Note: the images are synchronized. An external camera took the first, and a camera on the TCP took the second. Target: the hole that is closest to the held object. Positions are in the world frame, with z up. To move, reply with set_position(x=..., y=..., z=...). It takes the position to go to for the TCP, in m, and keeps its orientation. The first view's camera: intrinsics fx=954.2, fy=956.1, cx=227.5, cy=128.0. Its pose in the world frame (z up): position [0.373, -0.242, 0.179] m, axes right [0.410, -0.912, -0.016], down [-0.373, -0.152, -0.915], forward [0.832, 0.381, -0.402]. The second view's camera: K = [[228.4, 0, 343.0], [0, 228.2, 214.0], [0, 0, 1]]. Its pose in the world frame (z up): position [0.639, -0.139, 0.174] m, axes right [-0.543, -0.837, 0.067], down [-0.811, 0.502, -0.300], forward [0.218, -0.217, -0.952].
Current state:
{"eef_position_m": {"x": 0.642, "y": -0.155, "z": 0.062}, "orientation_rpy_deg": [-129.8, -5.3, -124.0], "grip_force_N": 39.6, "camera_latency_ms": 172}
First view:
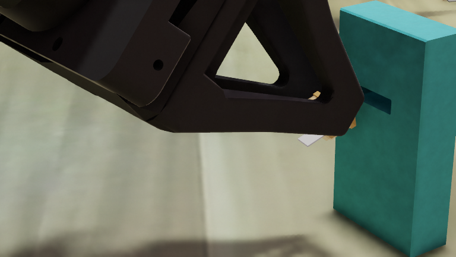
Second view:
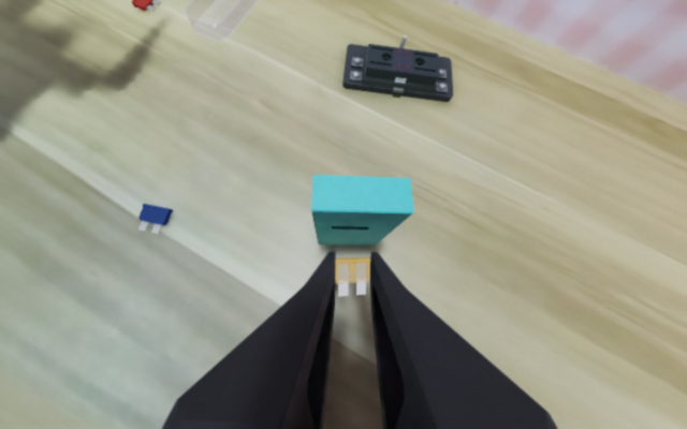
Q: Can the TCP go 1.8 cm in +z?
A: set_position(x=0.642, y=-0.155, z=0.080)
